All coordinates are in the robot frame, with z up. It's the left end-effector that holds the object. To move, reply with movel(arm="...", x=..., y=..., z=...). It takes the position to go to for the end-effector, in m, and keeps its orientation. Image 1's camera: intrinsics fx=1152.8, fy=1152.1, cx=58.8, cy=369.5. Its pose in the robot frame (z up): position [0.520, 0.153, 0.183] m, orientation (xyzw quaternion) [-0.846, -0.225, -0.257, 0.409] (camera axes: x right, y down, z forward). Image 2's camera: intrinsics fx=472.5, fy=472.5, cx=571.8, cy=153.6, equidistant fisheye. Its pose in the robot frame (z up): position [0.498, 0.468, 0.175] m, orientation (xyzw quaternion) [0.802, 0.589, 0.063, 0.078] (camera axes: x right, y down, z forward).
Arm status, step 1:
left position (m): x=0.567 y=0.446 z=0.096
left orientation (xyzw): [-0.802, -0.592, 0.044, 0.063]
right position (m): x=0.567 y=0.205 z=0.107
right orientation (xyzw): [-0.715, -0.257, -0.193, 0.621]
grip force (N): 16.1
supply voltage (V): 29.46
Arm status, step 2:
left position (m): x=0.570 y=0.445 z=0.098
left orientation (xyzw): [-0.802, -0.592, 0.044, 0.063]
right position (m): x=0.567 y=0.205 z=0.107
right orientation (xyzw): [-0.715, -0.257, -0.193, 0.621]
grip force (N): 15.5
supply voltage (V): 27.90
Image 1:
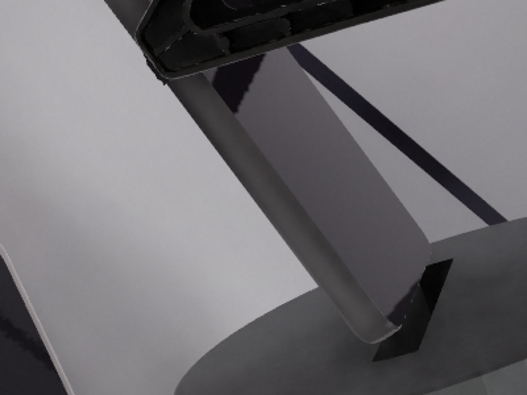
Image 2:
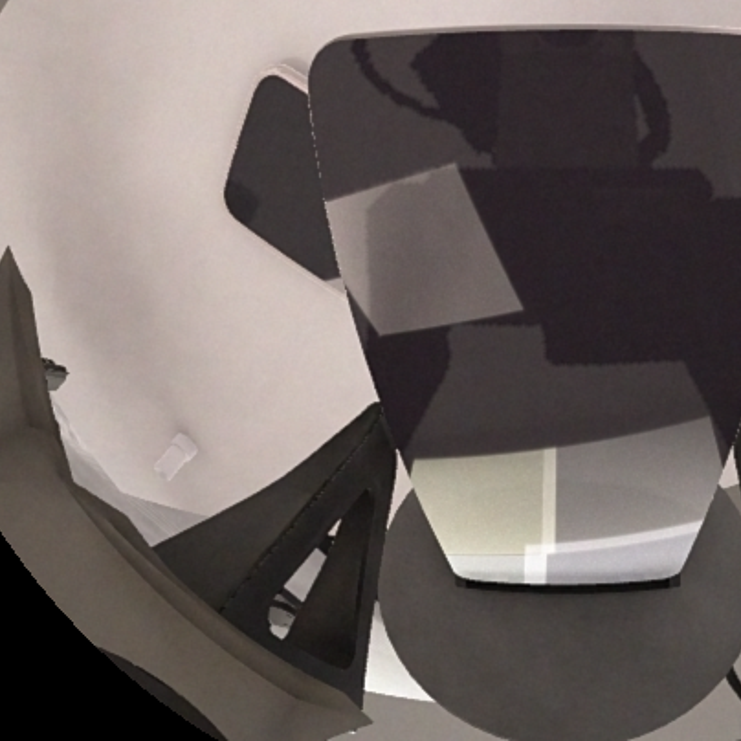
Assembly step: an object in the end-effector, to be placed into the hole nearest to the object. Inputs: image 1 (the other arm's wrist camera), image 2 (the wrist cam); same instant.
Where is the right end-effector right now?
x=0.567 y=0.205 z=0.107

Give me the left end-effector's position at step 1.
x=0.567 y=0.446 z=0.096
